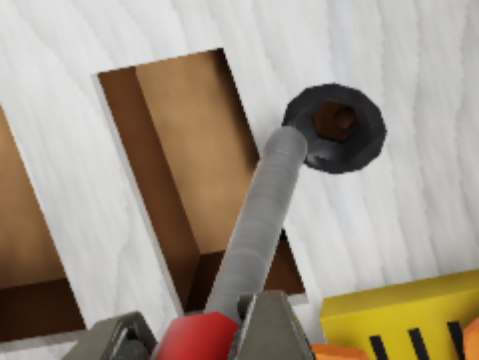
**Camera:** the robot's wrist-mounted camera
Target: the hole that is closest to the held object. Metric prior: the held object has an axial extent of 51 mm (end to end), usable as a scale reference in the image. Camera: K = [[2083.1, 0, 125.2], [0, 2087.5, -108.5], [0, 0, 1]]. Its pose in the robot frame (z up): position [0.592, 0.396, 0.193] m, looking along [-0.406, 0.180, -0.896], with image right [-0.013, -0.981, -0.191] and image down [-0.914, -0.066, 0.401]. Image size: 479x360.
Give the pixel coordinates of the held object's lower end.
(290, 133)
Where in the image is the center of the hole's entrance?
(333, 129)
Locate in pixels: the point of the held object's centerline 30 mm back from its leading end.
(235, 294)
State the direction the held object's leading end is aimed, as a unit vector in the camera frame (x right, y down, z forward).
[0.23, -0.34, 0.91]
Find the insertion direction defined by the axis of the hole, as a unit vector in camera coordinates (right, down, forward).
[0.19, -0.40, 0.90]
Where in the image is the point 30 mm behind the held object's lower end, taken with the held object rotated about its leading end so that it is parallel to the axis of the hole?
(247, 314)
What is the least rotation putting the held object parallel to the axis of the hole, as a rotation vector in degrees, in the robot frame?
[2, -3, 0]
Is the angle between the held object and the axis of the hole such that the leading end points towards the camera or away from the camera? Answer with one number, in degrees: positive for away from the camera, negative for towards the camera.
3.1
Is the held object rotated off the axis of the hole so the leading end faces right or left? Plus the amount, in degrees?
Right, 2.5°
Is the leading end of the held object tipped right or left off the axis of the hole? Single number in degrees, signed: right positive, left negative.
2.5
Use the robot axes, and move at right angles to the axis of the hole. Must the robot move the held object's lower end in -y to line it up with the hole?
Yes
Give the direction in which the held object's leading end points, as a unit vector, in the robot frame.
[-0.06, -0.03, -1.00]
